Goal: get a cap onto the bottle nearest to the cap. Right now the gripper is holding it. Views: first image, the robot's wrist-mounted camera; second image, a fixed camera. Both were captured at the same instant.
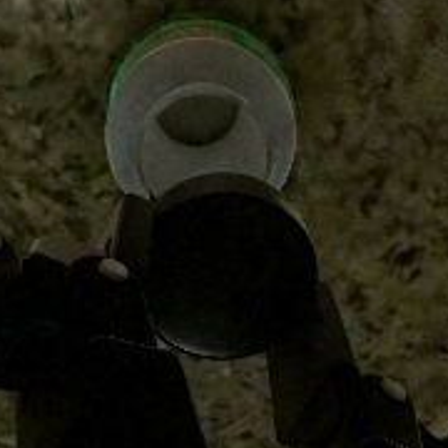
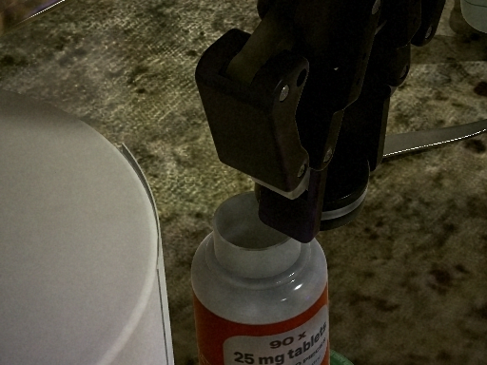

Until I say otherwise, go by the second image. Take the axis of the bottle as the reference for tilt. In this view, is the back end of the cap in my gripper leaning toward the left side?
No
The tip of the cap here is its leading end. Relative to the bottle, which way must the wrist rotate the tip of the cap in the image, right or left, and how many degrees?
Right, 6 degrees
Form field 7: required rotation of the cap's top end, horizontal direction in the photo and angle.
Left, 6°
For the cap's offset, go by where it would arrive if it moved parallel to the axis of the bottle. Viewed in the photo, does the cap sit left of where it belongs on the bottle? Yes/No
No
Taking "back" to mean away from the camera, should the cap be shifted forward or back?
forward
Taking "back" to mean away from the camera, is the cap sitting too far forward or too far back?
too far back
